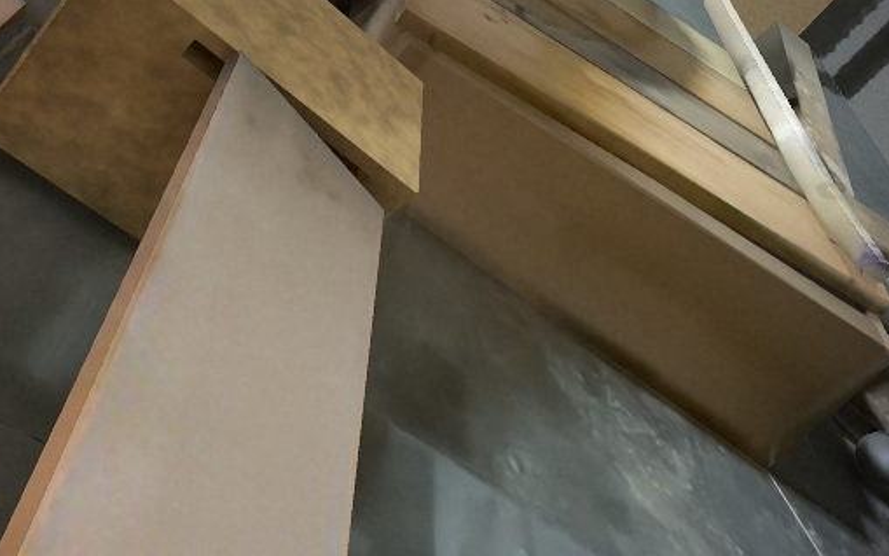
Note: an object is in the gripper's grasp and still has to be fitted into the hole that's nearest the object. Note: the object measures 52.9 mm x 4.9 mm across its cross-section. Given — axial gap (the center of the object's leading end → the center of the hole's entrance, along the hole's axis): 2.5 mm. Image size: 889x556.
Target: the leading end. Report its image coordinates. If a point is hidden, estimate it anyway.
[308, 138]

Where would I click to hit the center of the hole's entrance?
[279, 118]

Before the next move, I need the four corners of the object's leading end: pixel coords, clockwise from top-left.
[225, 61], [241, 49], [384, 208], [369, 217]

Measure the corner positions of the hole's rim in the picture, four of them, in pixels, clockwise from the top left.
[194, 38], [370, 176], [355, 189], [180, 55]

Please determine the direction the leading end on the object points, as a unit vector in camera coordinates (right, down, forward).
[0.10, -0.56, 0.82]

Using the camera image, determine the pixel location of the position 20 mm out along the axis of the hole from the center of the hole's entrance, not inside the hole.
[265, 165]

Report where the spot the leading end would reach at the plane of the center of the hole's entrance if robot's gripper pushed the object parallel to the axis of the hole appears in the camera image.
[310, 132]

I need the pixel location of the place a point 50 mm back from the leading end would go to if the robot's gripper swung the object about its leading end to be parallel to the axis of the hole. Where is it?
[276, 279]

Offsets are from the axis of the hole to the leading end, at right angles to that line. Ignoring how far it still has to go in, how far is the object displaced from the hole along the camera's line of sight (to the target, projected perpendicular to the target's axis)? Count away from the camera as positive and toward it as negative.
+1.7 mm

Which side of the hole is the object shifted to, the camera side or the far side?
The far side, 1.7 mm.

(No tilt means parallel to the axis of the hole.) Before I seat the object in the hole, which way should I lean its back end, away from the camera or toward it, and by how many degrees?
Away from the camera, by 3.4 degrees.

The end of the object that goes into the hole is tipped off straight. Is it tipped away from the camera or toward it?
away

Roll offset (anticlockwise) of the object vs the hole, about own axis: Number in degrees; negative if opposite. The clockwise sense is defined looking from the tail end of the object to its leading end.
-9.4

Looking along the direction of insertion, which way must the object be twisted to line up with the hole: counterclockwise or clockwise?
counterclockwise

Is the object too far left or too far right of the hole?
right

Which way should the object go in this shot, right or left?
It should go left.

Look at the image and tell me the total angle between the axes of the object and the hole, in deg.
3.4°
